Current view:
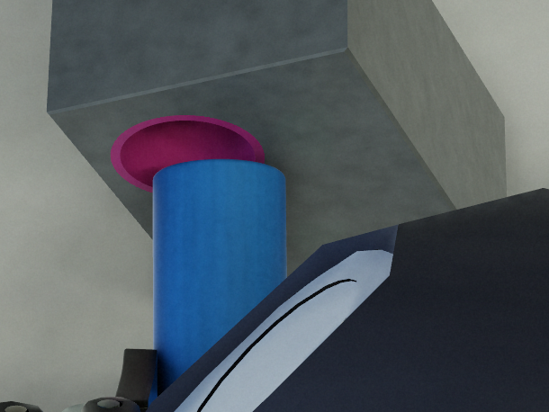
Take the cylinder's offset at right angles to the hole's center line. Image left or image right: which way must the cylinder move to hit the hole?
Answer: Image left

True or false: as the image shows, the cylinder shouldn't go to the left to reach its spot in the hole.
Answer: False

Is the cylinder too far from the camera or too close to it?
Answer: Too close to the camera, by 1.7 mm.

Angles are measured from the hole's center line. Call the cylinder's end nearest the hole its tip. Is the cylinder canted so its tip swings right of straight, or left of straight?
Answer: Left

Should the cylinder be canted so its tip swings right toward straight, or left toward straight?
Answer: Right

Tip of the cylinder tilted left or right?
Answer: Left

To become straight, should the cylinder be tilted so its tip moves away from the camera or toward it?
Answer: It should be tilted so its tip moves away from the camera.

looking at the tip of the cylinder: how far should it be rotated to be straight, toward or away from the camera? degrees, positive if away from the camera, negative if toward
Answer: +16°
